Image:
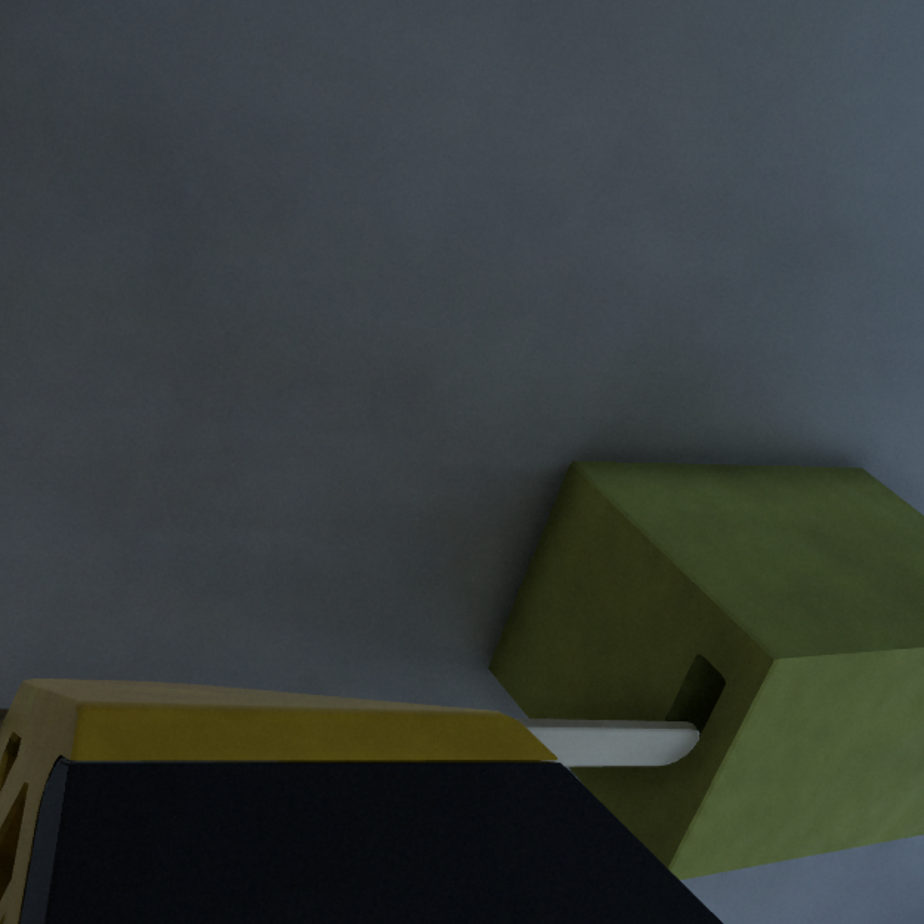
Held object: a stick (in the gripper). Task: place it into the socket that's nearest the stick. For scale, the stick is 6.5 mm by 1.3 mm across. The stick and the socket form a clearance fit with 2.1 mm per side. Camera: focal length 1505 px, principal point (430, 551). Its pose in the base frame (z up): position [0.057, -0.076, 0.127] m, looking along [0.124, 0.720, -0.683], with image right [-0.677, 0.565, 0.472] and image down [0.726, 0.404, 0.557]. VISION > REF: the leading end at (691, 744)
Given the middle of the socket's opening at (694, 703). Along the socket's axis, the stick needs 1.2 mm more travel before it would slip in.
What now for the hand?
Tilt the stick's tail end 5° toward the bottom of the picture and 4° further from the camera, pivoting on its leading end. Twist it 10° anticlockwise, as seen from its tail end. Move the stick 4.5 mm toward the top of the picture. Then guide it straight in.

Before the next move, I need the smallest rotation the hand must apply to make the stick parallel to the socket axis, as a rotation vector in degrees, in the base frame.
[-1, 0, 6]

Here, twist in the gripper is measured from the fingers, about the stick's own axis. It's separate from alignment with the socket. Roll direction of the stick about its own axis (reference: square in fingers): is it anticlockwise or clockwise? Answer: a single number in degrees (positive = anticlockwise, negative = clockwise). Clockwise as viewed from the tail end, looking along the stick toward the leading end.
0

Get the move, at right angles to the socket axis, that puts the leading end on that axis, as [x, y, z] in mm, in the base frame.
[-2.9, -1.7, -3.1]

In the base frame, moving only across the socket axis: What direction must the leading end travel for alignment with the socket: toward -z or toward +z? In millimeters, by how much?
3.1 mm -z

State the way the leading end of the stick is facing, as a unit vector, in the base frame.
[-0.41, 0.91, 0.01]
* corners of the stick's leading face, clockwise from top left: (702, 723), (708, 732), (680, 764), (675, 755)
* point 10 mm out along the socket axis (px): (628, 709)
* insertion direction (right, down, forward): [0.83, -0.02, 0.56]
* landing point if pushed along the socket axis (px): (699, 743)
